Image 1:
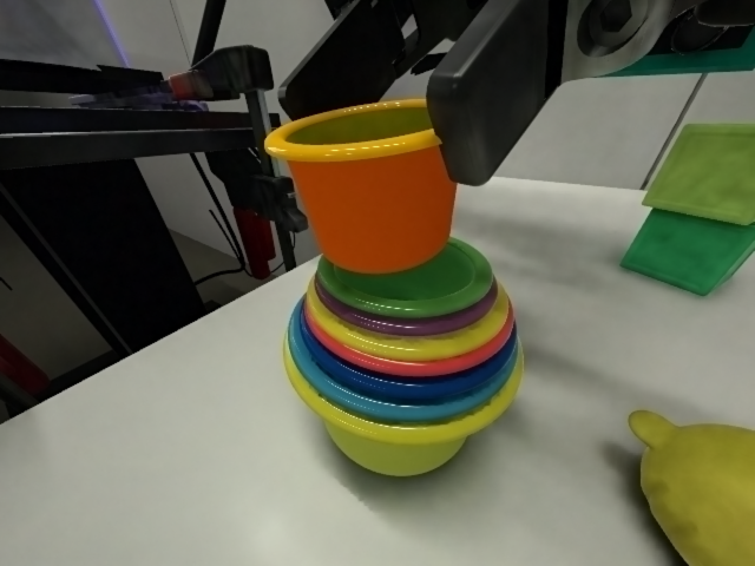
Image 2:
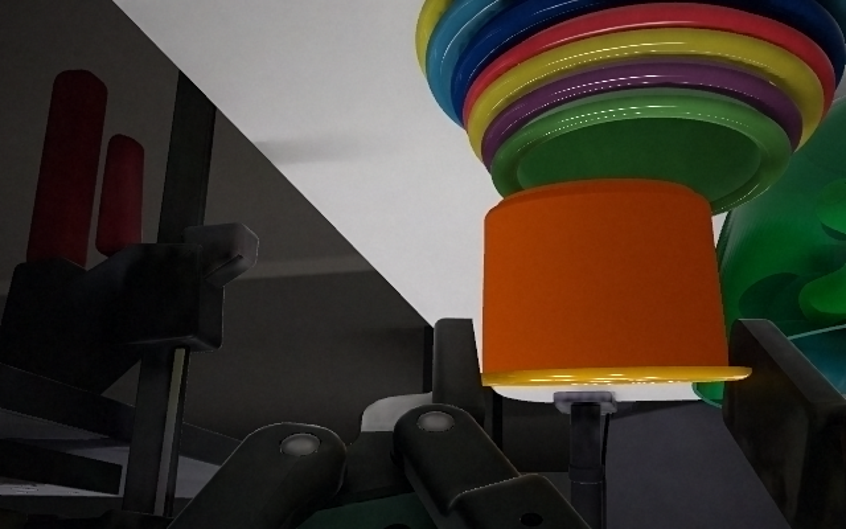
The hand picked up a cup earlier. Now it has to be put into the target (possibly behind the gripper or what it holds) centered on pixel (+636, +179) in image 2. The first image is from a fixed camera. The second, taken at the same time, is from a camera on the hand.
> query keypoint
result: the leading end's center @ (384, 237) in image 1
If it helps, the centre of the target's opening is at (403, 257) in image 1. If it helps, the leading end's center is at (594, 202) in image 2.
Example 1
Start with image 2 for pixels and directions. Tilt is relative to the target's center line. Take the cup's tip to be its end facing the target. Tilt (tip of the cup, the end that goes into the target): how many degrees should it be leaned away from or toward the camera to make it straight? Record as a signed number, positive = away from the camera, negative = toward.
11°
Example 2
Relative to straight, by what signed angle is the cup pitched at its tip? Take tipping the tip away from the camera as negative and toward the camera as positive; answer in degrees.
+11°
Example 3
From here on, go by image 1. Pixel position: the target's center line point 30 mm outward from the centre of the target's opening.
(409, 153)
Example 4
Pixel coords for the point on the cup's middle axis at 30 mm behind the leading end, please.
(372, 136)
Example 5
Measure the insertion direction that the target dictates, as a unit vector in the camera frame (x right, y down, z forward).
[0.00, 0.84, 0.54]
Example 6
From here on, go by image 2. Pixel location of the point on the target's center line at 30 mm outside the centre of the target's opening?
(644, 331)
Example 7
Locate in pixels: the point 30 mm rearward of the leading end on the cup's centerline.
(602, 361)
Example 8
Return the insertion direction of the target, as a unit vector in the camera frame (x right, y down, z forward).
[0.03, -0.94, 0.34]
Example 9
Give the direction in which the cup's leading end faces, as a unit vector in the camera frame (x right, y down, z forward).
[-0.02, -0.99, 0.15]
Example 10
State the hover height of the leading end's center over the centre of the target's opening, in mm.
4.5 mm
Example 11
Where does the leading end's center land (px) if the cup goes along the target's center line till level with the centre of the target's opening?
(593, 180)
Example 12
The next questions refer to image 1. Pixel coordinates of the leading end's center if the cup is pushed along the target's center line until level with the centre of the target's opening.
(383, 250)
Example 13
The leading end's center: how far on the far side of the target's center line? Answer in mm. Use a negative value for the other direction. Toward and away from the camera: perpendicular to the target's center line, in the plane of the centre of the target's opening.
4.7
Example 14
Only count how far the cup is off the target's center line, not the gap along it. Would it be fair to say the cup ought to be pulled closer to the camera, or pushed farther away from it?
pulled
